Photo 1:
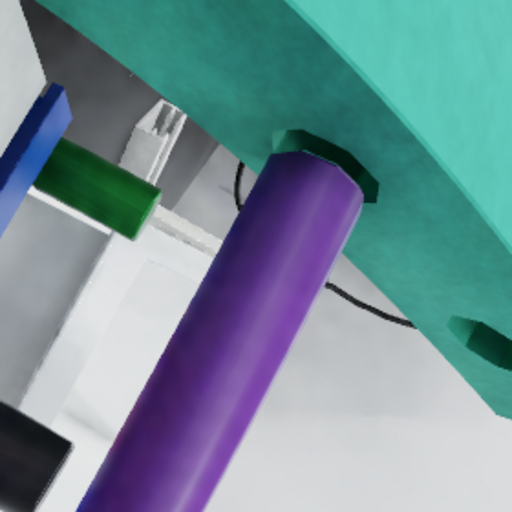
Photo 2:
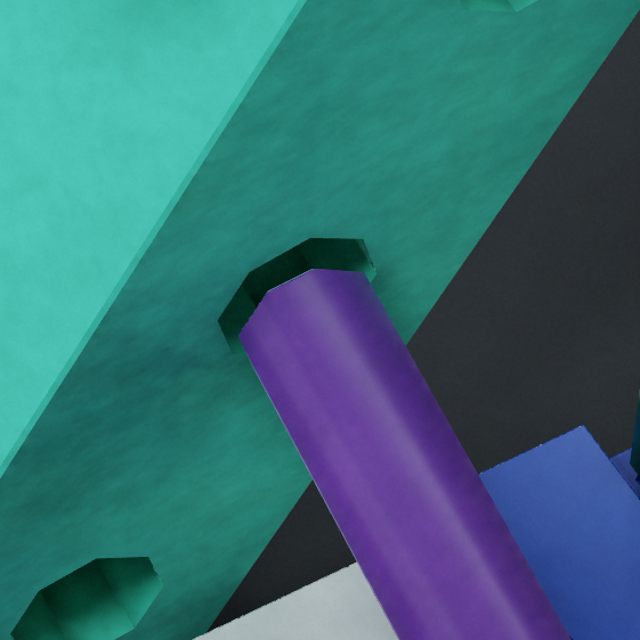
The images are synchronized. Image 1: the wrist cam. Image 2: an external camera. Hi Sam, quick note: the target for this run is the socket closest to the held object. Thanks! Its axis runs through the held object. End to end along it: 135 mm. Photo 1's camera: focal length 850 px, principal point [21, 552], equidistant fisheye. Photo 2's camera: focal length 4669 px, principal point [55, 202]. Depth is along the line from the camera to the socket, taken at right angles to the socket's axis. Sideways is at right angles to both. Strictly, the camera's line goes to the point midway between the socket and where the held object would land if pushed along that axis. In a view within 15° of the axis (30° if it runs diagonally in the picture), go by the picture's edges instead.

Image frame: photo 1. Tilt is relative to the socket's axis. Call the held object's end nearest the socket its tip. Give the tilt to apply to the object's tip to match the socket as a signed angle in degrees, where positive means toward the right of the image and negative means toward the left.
+2°

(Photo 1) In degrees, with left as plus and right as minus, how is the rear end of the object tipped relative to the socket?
-2°

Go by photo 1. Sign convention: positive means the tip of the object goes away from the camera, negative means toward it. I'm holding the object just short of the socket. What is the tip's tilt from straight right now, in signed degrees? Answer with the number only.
3
